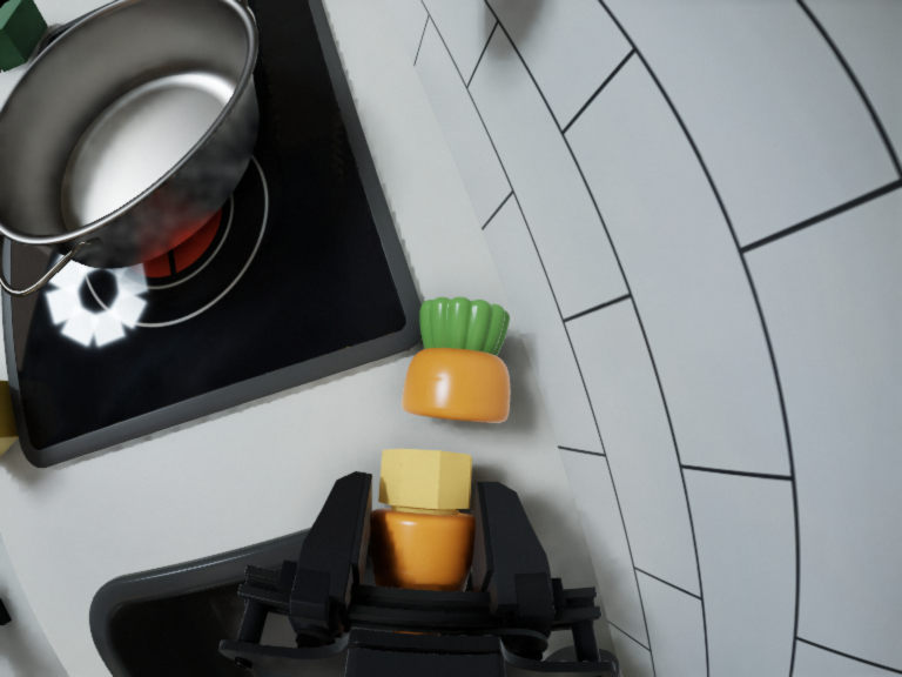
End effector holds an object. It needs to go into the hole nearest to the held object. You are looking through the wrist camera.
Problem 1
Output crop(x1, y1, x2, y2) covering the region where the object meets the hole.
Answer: crop(300, 330, 570, 600)
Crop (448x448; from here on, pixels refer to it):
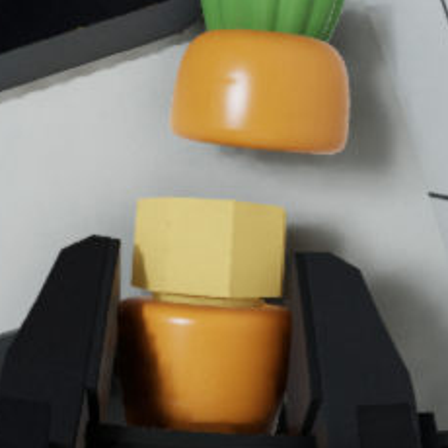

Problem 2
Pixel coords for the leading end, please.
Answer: x=213, y=206

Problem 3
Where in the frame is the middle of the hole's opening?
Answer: x=256, y=146

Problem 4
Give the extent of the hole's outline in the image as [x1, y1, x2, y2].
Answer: [182, 138, 331, 153]

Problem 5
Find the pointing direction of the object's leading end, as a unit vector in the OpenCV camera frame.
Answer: [0.05, -0.93, 0.36]

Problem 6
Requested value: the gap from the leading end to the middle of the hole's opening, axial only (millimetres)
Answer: 13.2 mm

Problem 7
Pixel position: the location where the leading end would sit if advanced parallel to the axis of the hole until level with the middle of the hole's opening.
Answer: x=220, y=142

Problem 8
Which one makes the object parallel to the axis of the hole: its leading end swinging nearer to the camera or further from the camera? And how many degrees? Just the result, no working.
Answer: Nearer, 12 deg

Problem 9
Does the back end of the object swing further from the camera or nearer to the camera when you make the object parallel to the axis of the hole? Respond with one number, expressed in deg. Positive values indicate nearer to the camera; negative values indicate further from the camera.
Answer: -12

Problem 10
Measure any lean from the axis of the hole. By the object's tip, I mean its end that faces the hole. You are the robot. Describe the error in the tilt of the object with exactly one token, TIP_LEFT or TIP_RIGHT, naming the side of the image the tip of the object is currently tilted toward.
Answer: TIP_LEFT

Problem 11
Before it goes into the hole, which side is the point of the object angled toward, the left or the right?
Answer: It's angled toward the left.
